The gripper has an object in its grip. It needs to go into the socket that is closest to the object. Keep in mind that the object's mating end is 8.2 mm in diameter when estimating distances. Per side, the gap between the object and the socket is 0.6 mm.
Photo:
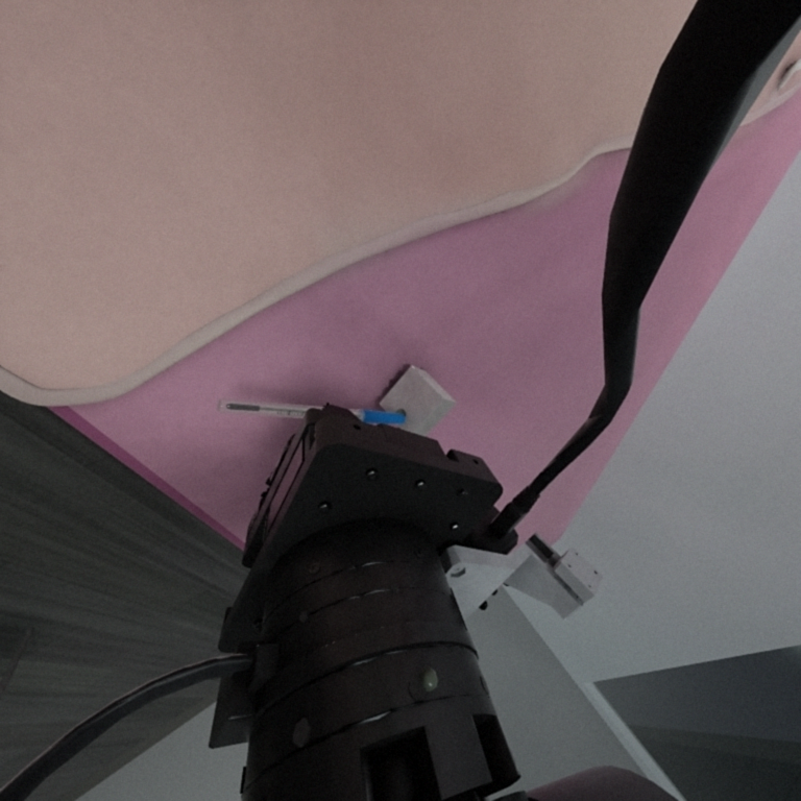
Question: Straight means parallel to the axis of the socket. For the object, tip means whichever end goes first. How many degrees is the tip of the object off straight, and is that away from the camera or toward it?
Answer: 15°, toward the camera
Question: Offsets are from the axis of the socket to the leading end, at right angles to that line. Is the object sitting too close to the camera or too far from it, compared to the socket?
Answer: Too close
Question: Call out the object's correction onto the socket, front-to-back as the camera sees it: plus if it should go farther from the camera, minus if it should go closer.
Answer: +3 mm
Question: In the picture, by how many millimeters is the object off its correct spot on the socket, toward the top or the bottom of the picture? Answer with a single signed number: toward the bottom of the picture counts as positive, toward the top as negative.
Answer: +3 mm
